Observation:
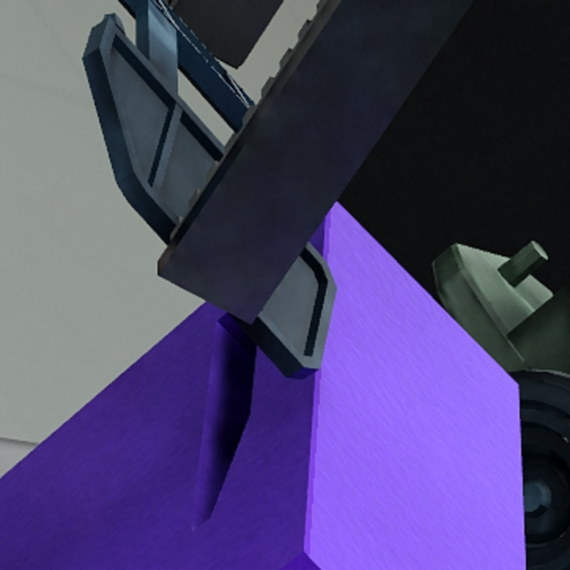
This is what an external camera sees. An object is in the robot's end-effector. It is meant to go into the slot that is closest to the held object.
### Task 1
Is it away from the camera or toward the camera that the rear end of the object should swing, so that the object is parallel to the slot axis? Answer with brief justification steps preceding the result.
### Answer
If it were straight, the object would be seen about 75° from end-on
It's seen about 69° from end-on
Its rear end leans 75 - 69 = 6° toward the camera, so its leading end points away from the camera
Answer: away
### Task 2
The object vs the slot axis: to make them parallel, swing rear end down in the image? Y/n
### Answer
yes
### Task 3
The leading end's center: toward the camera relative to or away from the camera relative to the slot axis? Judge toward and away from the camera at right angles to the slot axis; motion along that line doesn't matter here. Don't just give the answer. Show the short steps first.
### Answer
Leading end at (312, 255), slot at (228, 400)
Gap along the axis ≈ 7.5 mm
Pushed straight in, it lands at (354, 297)
Its miss has a component of 16.5 px toward the camera
Scale that way ≈ 2.15 px/mm
Offset = 16.5 / 2.15 = 7.7 mm
Answer: toward
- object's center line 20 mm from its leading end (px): (210, 140)
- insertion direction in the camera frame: [0.69, 0.68, 0.23]
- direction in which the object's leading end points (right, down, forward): [0.64, 0.69, 0.34]
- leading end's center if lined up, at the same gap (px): (186, 359)
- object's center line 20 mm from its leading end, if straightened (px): (200, 142)
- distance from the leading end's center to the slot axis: 21.4 mm
